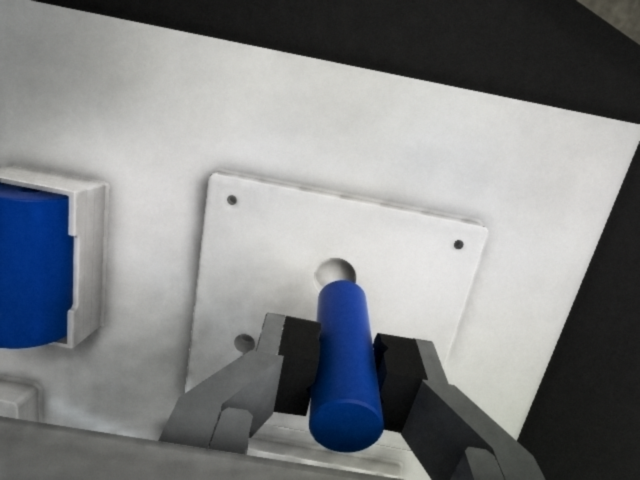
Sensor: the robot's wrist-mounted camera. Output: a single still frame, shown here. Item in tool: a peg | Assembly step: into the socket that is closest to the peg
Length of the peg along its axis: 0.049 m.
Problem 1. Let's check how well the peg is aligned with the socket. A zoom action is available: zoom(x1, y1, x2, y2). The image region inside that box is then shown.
zoom(240, 160, 550, 470)
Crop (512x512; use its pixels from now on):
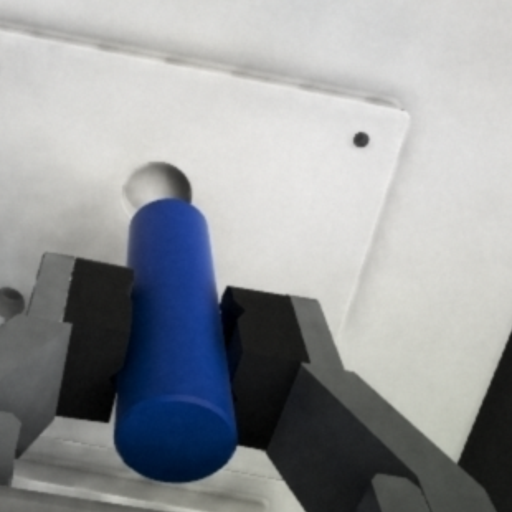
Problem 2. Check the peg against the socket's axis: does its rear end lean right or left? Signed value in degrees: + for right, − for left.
0
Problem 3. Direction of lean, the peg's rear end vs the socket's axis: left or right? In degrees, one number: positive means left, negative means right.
0
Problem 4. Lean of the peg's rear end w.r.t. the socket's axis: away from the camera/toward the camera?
Away
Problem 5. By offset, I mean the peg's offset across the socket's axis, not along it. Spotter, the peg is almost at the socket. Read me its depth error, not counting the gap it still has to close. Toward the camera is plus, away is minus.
+4 mm
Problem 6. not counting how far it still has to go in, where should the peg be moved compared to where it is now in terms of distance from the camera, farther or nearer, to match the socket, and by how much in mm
farther, 4 mm
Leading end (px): (168, 232)
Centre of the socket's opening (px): (156, 195)
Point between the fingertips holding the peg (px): (170, 302)
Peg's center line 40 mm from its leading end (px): (173, 388)
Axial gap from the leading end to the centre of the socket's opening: 30 mm
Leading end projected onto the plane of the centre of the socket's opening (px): (166, 181)
